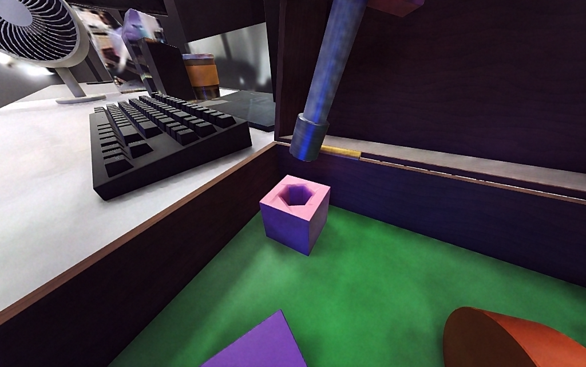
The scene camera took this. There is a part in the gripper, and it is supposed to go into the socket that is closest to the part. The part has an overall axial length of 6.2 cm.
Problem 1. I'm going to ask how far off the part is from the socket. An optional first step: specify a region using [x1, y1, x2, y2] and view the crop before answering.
[190, 30, 450, 290]
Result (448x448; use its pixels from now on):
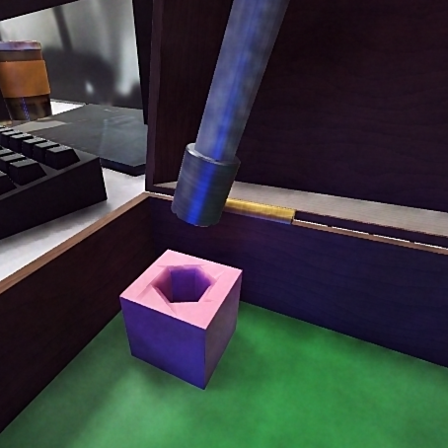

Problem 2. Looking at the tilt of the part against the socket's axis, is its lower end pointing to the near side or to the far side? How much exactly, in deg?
Far side, 1°

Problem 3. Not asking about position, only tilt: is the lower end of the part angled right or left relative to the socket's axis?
Left

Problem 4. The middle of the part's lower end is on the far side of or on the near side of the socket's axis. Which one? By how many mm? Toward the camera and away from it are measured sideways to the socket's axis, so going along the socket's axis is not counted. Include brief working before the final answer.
Lower end at (195, 213), socket at (183, 282)
Gap along the axis ≈ 22.7 mm
Pushed straight in, it lands at (195, 289)
Its miss has a component of 7.0 px to the near side
Scale that way ≈ 2.32 px/mm
Offset = 7.0 / 2.32 = 3.0 mm
So: Near side, 3.0 mm
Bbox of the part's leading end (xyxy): [170, 201, 218, 227]
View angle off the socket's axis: 51°
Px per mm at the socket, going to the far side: 2.2
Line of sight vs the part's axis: 64°
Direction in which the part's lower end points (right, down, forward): [-0.23, 0.77, 0.59]
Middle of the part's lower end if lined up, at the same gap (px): (180, 208)
